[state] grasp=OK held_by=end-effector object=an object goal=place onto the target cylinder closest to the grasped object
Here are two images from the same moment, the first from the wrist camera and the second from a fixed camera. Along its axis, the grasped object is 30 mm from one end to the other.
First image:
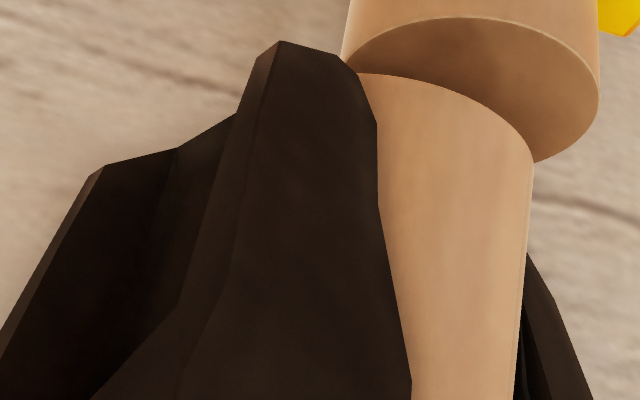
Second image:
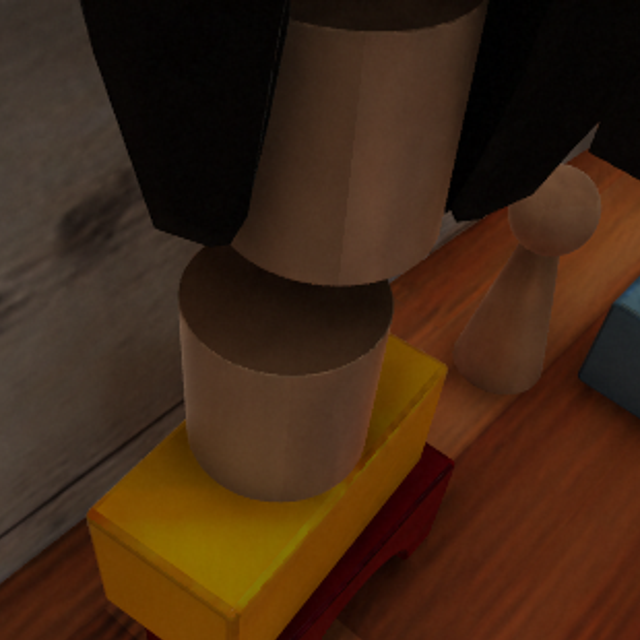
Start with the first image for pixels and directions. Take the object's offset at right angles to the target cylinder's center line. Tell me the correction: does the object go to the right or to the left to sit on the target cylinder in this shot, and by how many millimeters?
To the right, 7.0 millimeters
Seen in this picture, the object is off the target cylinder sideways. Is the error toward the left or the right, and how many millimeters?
Toward the left, 7.0 mm
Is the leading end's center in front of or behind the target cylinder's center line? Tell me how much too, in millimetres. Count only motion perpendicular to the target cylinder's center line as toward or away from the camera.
2.4 mm in front
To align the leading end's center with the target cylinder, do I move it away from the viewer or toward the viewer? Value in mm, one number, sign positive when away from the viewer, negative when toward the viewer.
2.4
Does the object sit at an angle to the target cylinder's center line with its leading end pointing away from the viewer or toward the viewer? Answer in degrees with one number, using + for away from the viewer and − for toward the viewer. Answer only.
-2.3
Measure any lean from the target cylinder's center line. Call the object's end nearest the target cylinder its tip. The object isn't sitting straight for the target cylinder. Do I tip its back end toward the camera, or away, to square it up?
Toward
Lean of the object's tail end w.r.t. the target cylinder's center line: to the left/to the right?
left
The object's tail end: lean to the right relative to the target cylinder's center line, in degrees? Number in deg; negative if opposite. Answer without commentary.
-2.6
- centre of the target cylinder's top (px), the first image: (461, 108)
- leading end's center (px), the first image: (388, 156)
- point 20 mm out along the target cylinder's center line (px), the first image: (444, 274)
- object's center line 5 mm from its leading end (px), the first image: (380, 199)
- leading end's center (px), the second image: (328, 213)
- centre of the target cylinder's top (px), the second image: (287, 293)
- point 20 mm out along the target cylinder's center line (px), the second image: (297, 164)
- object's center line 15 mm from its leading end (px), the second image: (338, 104)
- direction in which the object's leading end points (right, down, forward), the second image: [-0.08, 0.63, 0.77]
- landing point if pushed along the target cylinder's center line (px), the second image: (322, 265)
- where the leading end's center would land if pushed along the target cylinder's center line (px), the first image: (399, 88)
